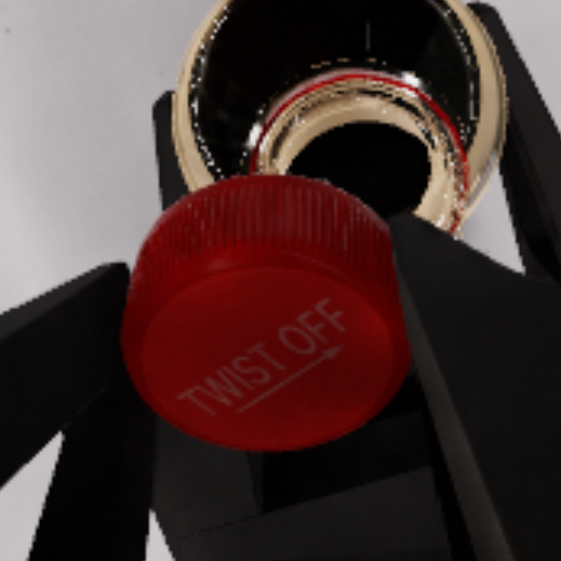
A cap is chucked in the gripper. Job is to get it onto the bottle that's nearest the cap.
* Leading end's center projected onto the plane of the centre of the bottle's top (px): (273, 246)
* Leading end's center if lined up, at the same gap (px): (374, 239)
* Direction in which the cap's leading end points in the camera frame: [-0.05, -0.55, 0.83]
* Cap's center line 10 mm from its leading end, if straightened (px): (268, 318)
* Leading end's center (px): (270, 281)

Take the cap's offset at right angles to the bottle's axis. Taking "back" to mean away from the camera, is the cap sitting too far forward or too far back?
too far back

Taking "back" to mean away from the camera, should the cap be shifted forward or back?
forward
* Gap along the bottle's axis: 11.8 mm

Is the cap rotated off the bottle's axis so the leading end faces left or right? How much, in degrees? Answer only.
2° right

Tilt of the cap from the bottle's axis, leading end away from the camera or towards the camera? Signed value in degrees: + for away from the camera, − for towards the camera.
-19
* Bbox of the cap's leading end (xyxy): [135, 170, 403, 376]
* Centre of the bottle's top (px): (366, 208)
